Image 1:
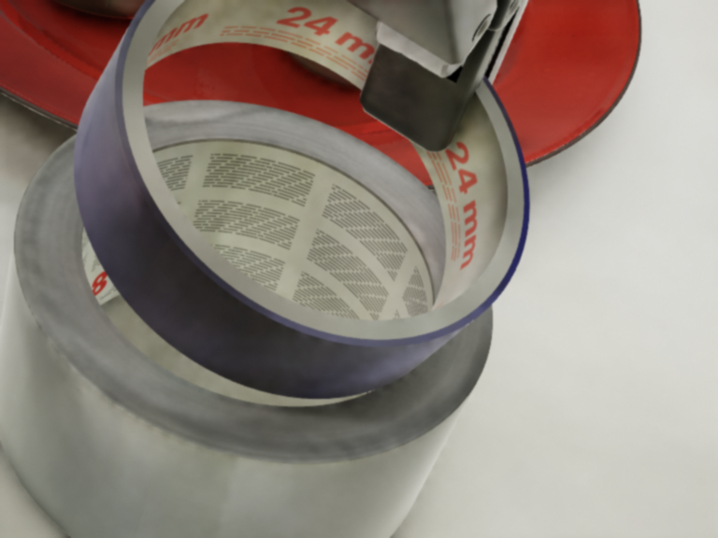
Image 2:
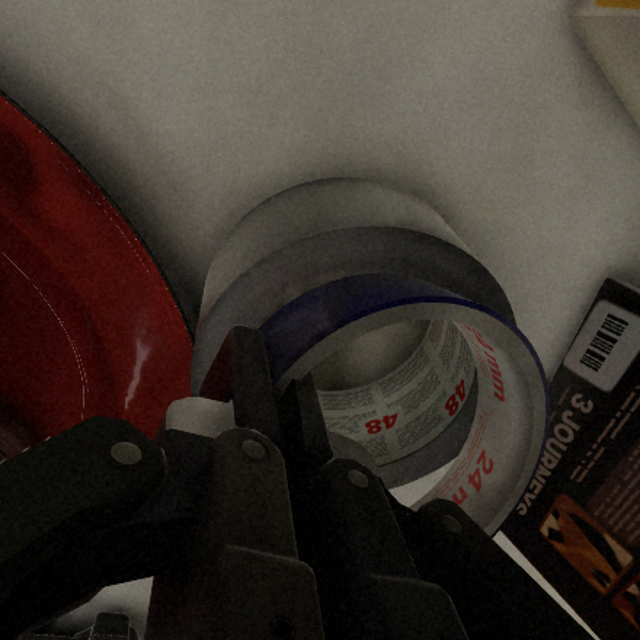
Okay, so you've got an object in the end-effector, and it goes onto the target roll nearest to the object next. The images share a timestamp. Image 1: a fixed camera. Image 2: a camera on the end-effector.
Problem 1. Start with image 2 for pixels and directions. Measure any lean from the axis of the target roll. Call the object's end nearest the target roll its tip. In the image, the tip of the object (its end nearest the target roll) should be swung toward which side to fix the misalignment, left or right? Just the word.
right
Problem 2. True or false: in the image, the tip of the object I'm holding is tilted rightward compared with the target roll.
False
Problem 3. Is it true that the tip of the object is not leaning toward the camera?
Yes
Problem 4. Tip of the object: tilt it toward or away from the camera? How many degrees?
Toward, 8°
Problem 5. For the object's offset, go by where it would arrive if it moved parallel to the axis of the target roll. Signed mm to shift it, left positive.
-1.0 mm
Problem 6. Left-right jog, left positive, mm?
-1.0 mm
